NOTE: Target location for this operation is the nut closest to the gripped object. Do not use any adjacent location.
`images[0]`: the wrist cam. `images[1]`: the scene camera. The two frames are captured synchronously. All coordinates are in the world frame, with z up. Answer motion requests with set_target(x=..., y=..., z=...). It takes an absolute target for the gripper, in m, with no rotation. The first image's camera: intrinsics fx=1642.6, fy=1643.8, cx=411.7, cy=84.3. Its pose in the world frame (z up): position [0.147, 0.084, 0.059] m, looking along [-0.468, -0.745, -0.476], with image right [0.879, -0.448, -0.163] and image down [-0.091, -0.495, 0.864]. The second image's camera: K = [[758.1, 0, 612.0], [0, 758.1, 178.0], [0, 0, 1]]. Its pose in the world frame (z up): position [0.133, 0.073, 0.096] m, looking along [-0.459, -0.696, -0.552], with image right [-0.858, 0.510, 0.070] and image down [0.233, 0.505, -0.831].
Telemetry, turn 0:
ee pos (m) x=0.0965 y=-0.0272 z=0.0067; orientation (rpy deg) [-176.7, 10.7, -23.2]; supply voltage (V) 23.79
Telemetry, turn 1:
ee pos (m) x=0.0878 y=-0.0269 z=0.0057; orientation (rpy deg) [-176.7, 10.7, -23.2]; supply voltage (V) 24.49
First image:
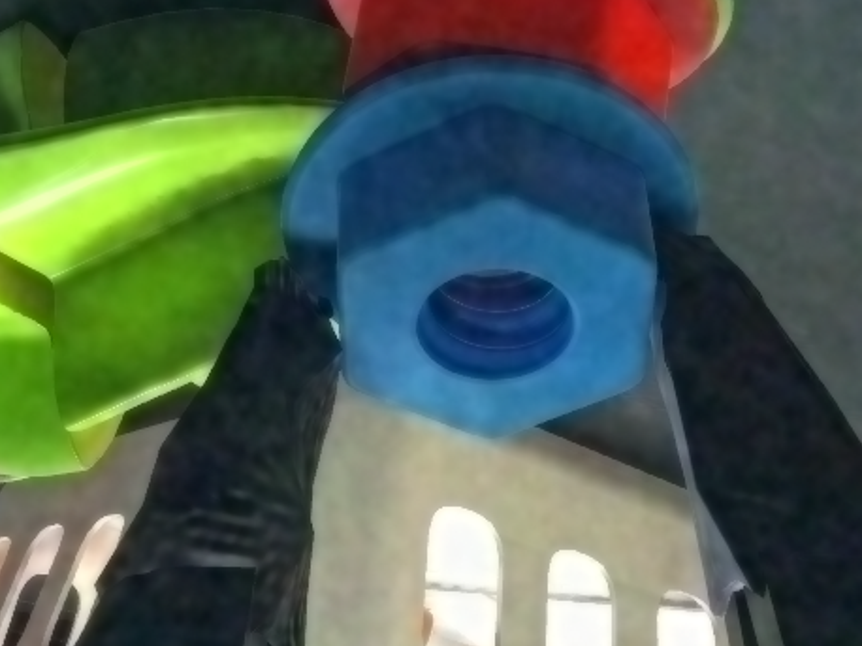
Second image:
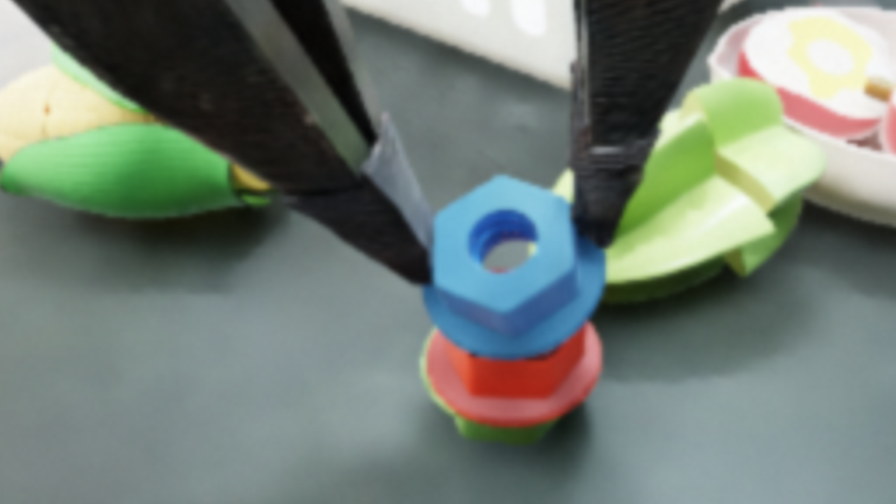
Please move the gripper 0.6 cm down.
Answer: set_target(x=0.0878, y=-0.0269, z=-0.0003)

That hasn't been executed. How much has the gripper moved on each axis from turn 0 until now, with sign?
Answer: x=-0.0087 y=0.0003 z=-0.0010

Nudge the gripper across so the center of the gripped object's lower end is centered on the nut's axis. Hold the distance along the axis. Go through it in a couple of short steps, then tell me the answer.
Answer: Now at x=0.0878 y=-0.0269 z=0.0057
Move by x=0.0010 y=0.0024 z=0.0000
x: 0.0878 + 0.0010 = 0.0888
y: -0.0269 + 0.0024 = -0.0245
z: 0.0057 + 0.0000 = 0.0057
=> set_target(x=0.0888, y=-0.0245, z=0.0057)
